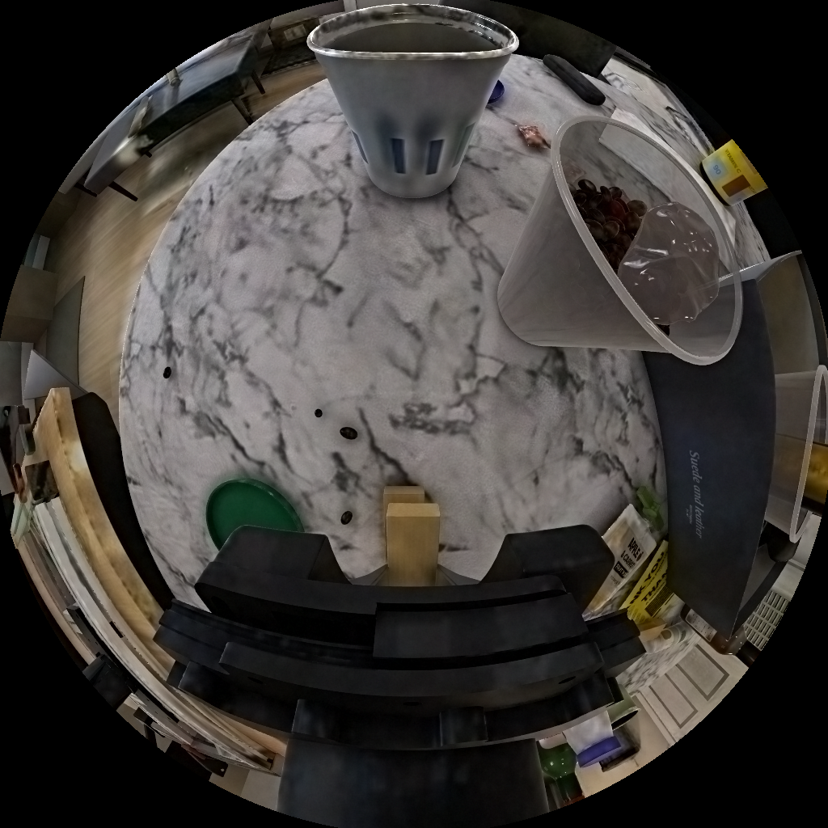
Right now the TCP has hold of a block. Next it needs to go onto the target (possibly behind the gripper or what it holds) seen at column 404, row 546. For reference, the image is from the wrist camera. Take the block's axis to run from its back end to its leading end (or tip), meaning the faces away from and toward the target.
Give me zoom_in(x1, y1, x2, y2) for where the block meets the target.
zoom_in(310, 450, 520, 660)
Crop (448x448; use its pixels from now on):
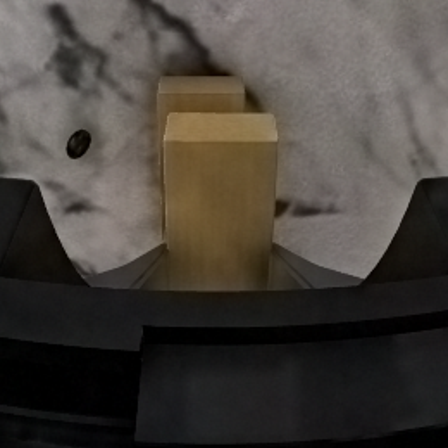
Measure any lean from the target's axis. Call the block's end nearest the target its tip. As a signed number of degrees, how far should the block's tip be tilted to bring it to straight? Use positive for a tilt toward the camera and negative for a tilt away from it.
-3°
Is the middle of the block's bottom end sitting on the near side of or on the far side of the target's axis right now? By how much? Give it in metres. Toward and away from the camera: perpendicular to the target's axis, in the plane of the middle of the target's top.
Near side, 0.0055 m
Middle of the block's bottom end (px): (219, 236)
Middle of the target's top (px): (202, 205)
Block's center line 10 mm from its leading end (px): (219, 259)
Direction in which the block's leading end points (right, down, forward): [0.00, -0.14, 0.99]
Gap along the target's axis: 0.0251 m
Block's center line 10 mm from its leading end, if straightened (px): (220, 258)
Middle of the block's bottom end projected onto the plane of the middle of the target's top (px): (218, 190)
